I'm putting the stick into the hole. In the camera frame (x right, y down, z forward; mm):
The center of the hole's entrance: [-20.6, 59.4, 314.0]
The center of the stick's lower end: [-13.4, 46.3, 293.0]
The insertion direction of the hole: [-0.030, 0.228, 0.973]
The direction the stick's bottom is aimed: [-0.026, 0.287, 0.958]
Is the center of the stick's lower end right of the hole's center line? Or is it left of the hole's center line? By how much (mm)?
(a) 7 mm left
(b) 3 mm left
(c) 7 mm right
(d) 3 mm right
c

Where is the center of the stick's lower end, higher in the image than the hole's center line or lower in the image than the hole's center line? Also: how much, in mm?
Higher, 8 mm

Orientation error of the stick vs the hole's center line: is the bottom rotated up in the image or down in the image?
Down
